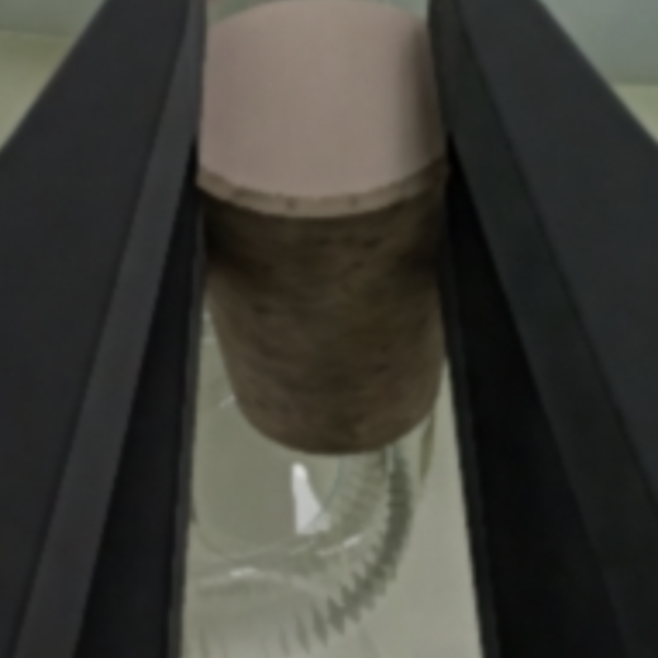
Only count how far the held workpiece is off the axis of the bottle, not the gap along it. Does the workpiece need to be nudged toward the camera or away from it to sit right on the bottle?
Toward it

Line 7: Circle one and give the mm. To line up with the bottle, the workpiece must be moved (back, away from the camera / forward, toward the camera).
Forward, toward the camera, 3.8 mm

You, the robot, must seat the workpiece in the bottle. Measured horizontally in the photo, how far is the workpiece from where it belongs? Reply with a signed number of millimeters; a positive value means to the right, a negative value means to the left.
+10.4 mm

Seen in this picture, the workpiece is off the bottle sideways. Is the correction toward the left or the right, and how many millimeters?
Toward the left, 10.4 mm

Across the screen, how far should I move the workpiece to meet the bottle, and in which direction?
10.4 mm to the left

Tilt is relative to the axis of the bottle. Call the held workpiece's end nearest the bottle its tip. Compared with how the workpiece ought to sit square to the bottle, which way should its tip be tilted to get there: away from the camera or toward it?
Away from the camera

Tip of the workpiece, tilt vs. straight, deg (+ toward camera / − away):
4°
